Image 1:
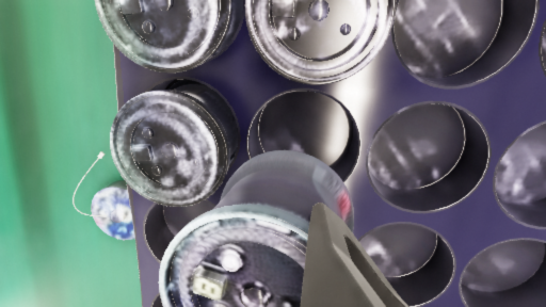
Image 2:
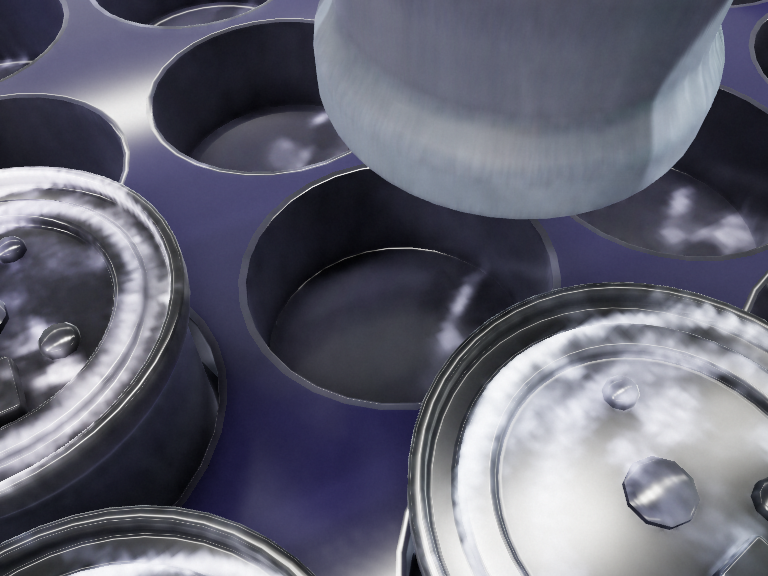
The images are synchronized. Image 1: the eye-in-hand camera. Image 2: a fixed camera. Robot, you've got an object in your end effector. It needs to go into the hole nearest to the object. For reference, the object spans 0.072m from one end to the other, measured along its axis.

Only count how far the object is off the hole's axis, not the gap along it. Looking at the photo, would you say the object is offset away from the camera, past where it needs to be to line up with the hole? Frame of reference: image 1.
Yes

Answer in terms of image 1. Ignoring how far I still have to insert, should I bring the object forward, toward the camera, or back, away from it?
I should bring it forward.

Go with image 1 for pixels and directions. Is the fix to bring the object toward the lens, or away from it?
Toward the lens, 20.9 mm.

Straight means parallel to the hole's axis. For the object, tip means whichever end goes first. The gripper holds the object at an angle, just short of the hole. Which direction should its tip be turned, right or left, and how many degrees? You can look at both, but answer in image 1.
Left, 5 degrees

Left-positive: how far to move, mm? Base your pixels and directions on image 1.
-3.3 mm

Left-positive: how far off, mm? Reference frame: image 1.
3.3 mm

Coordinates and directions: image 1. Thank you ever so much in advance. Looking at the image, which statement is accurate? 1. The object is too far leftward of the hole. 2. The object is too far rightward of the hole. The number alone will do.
1

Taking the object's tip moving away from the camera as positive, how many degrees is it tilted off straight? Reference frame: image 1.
2°

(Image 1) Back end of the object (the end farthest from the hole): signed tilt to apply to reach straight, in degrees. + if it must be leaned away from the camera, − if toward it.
2°
